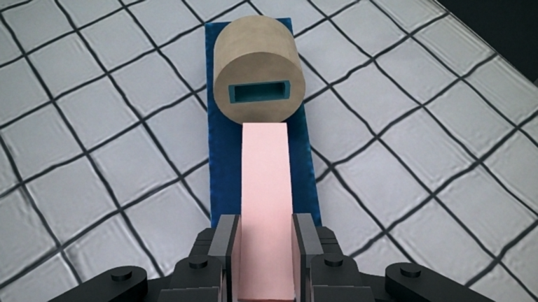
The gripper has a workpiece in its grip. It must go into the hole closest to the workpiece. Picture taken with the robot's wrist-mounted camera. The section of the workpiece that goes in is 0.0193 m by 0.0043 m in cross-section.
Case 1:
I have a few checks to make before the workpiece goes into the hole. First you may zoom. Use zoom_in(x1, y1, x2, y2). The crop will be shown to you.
zoom_in(140, 0, 390, 250)
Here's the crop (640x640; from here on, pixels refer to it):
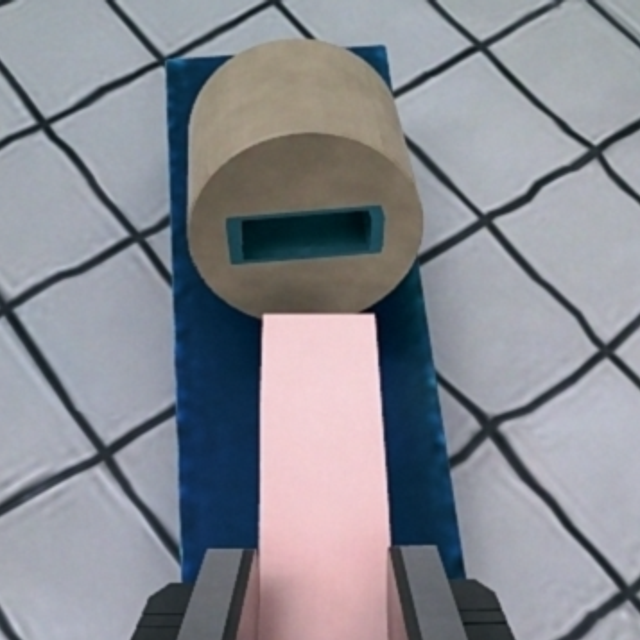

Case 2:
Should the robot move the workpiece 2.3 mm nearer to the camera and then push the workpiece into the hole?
Not yet. Tilt the workpiece's rear end 5° to the right and 16° nearer to the camera, pivoting on its leading end. Then make that move, and push it straight in.

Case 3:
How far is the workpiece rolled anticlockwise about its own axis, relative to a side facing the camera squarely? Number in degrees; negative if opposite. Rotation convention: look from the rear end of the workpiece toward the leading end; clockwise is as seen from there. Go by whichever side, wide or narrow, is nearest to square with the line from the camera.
+1

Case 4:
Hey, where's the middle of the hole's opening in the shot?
(306, 235)

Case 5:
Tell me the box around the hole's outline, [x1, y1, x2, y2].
[238, 209, 372, 260]

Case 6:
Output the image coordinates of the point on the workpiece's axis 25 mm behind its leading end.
(321, 450)

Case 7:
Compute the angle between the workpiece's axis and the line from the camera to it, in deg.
56

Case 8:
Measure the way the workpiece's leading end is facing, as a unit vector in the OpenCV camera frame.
[-0.01, -0.86, 0.51]

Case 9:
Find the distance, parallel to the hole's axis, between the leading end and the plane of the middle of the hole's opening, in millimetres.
21.3 mm

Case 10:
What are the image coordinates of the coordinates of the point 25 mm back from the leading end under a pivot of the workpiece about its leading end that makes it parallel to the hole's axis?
(332, 422)

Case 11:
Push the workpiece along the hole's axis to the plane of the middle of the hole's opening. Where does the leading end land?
(310, 245)
